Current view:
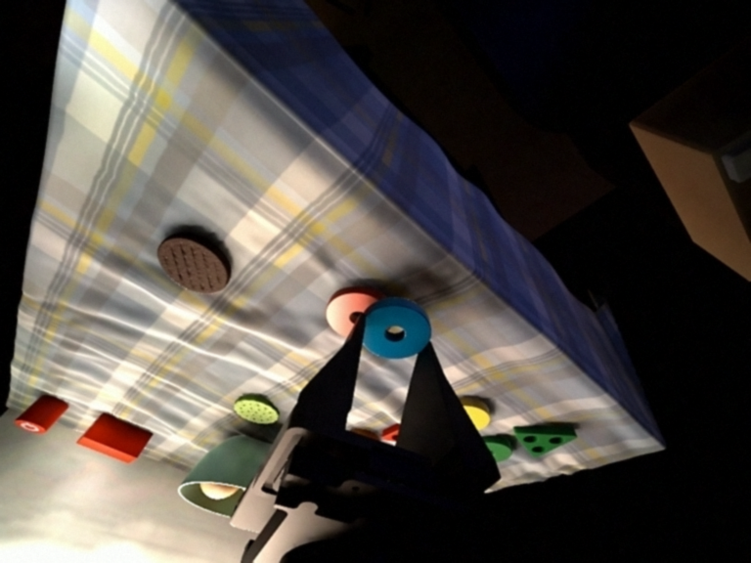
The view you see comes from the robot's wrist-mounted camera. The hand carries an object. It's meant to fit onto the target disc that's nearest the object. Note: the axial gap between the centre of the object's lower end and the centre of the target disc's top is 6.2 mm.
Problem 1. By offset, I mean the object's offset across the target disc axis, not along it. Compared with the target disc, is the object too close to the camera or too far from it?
Too close

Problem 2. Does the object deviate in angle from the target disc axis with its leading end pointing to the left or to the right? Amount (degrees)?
left, 2°

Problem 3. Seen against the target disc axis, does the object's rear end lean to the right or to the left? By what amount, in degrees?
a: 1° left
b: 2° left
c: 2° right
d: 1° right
c

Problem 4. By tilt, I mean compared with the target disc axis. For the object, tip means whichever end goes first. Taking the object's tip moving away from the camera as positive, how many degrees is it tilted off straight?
5°

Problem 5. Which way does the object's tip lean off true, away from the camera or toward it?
Away
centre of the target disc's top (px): (358, 318)
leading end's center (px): (394, 325)
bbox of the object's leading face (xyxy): [359, 297, 430, 350]
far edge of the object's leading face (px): (390, 350)
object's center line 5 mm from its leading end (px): (394, 330)
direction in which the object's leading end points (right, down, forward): [0.06, -0.55, 0.83]
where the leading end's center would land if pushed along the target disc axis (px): (395, 318)
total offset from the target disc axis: 24 mm
